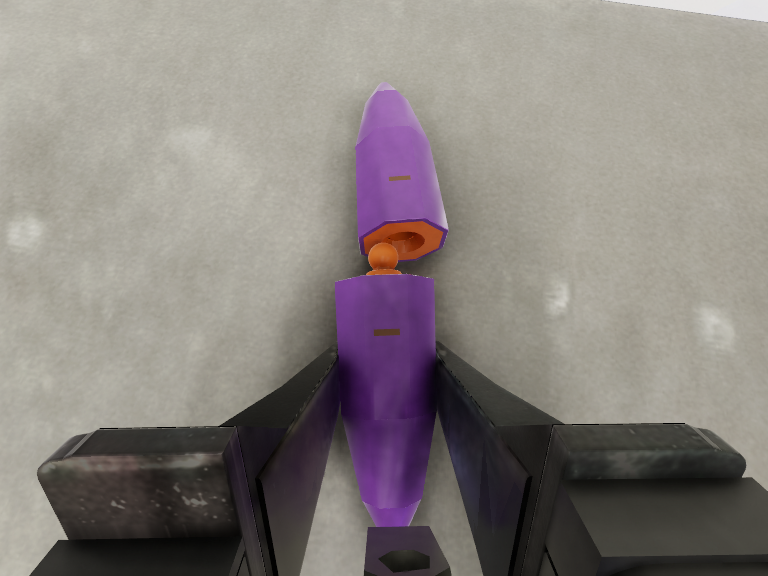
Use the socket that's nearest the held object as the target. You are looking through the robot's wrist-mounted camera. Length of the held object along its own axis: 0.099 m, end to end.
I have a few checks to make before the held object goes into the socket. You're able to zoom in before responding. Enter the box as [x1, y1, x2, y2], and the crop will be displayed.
[290, 160, 480, 350]
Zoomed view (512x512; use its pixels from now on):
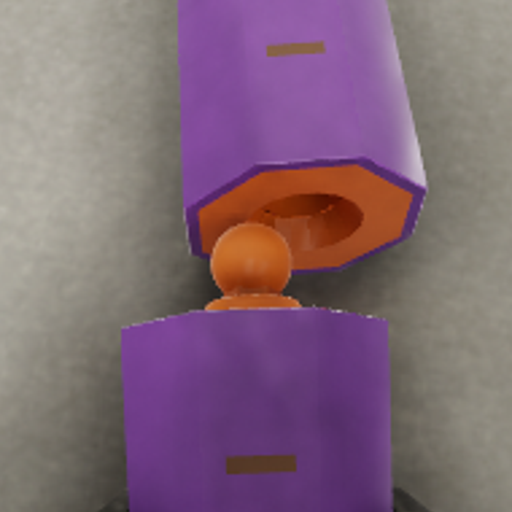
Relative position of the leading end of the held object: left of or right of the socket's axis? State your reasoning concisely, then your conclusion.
Leading end at [250, 224], socket at [303, 223]
Gap along the axis ≈ 3.3 mm
Pushed straight in, it lands at [248, 203]
Its miss has a component of 53.2 px left
Scale that way ≈ 7.09 px/mm
Offset = 53.2 / 7.09 = 7.5 mm
Final answer: left
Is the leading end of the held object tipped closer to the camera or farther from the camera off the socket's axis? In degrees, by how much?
closer, 12°
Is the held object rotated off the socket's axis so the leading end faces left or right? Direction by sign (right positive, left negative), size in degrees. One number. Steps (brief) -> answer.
Leading end at [250, 224]
30 mm back along its center line: [257, 445]
If it were straight, that would be at [270, 437]
The difference has a component of 15.2 px left
At about 7.79 px/mm, that's 15.2 / 7.79 = 2.0 mm
Its tail end leans asin(2.0 / 30) = 4° that way, so its leading end points right
Final answer: 4
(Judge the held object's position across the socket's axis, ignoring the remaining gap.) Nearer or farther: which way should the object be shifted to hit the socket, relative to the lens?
Farther
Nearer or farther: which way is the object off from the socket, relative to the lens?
Nearer
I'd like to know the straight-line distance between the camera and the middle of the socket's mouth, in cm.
13.9 cm
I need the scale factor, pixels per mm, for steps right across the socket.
6.9
